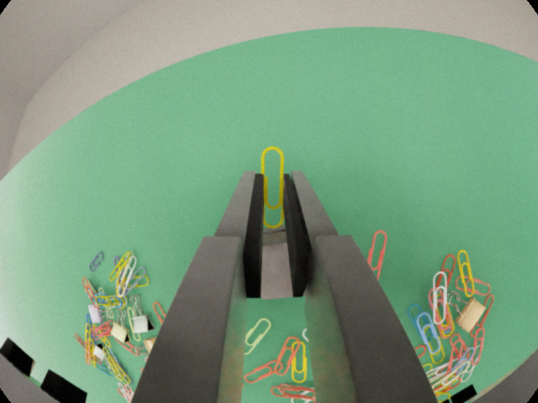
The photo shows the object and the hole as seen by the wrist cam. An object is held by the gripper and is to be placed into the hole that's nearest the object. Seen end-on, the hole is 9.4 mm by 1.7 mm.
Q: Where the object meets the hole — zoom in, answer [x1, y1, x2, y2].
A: [220, 150, 320, 250]
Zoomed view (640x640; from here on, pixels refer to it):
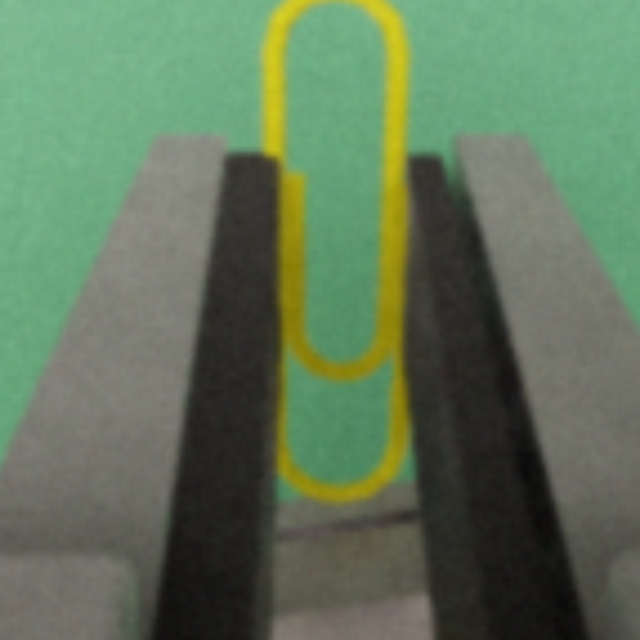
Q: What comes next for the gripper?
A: Swing the object's back end 13 degrees left and 8 degrees to the far side, pivoting on its leading end. Roll it 4 degrees clockwise, as seen from its back end. Move the object 0.6 mm to the near side. Then push it straight in.
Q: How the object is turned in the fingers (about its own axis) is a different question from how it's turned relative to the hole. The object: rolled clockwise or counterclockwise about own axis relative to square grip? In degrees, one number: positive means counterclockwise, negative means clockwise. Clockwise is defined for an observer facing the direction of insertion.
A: -3
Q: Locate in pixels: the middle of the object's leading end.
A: [336, 502]
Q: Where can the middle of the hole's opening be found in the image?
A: [346, 526]
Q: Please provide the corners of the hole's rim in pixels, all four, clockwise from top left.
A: [276, 530], [420, 507], [418, 521], [271, 543]
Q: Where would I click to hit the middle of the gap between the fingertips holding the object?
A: [340, 249]
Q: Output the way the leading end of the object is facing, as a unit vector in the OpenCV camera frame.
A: [-0.01, 0.89, 0.46]
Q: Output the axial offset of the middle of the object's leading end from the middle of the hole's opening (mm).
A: 1.4
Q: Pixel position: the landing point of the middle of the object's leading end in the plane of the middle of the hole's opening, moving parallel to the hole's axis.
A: [341, 522]
